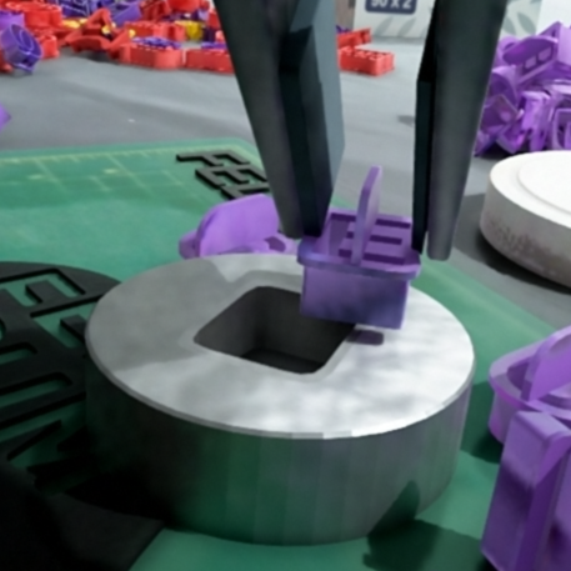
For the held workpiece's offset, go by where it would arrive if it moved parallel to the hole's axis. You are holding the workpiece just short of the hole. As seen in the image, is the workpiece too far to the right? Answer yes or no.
Yes

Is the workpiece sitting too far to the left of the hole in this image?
No

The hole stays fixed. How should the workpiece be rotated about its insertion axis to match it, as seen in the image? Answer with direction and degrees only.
clockwise 11 degrees

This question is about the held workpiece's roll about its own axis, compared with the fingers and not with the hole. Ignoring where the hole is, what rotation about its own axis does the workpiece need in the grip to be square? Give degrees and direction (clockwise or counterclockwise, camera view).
3° clockwise

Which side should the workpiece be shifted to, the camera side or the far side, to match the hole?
The camera side, 8.5 mm.

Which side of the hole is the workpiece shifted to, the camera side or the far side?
The far side, 8.5 mm.
